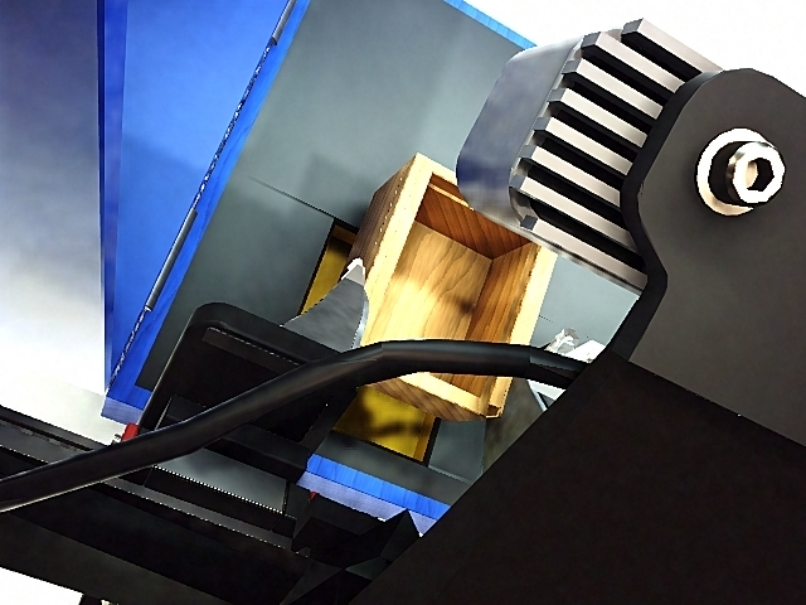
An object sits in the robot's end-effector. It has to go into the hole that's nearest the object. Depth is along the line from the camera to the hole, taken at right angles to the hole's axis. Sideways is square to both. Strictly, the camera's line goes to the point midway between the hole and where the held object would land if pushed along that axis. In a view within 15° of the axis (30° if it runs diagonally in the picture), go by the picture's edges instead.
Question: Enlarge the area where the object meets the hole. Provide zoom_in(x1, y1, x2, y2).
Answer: zoom_in(80, 40, 580, 540)
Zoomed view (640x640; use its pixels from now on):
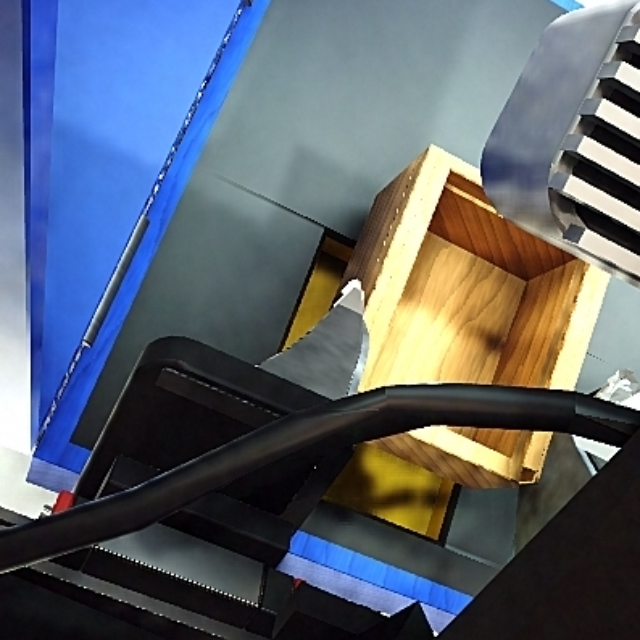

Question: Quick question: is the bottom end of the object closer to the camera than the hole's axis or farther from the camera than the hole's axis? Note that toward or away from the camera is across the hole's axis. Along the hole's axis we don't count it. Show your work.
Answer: Leading end at [423, 340], hole at [383, 384]
Gap along the axis ≈ 2.6 mm
Pushed straight in, it lands at [418, 343]
Its miss has a component of 50.5 px farther from the camera
Scale that way ≈ 3.94 px/mm
Offset = 50.5 / 3.94 = 12.8 mm
Answer: Farther

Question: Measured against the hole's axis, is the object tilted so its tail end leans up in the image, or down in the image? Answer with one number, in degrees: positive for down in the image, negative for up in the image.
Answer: +3

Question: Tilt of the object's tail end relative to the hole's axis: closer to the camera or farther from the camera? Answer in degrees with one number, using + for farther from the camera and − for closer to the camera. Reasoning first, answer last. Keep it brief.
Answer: Leading end at [423, 340]
30 mm back along its center line: [478, 317]
If it were straight, that would be at [483, 305]
The difference has a component of 9.5 px closer to the camera
At about 4.26 px/mm, that's 9.5 / 4.26 = 2.2 mm
Its tail end leans asin(2.2 / 30) = 4° that way, so its leading end points farther from the camera
Answer: -4

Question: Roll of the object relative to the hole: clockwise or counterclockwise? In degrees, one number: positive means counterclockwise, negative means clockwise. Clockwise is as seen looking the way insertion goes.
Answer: -1
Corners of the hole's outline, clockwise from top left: [326, 228], [509, 316], [443, 545], [236, 463]
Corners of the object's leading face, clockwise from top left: [376, 194], [542, 280], [471, 489], [288, 409]
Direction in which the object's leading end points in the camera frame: [-0.36, 0.16, 0.92]
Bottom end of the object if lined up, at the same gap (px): [388, 382]
